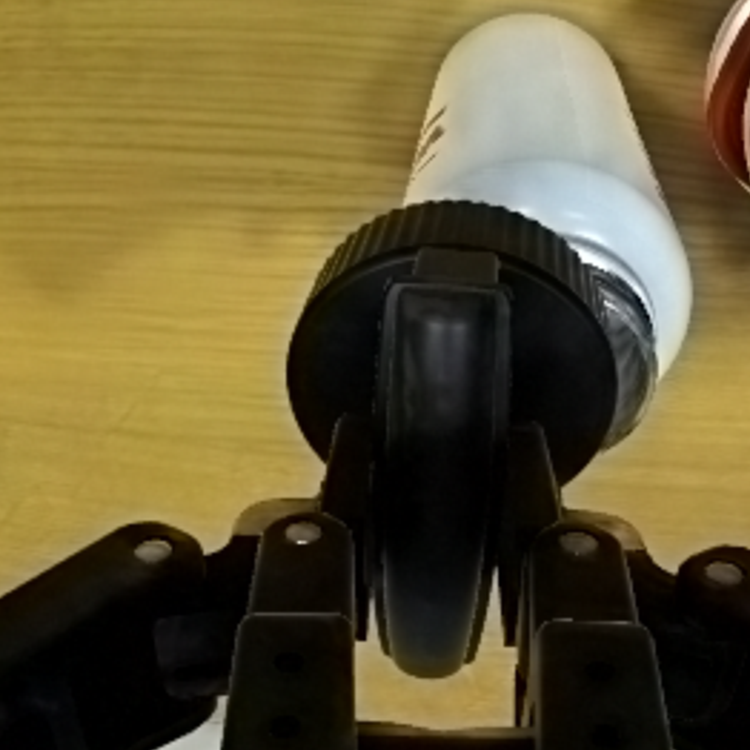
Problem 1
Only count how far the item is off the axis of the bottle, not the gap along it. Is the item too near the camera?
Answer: Yes

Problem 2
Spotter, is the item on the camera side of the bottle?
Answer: Yes

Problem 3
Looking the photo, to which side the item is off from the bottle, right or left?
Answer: Left

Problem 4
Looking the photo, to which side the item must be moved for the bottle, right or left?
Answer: Right
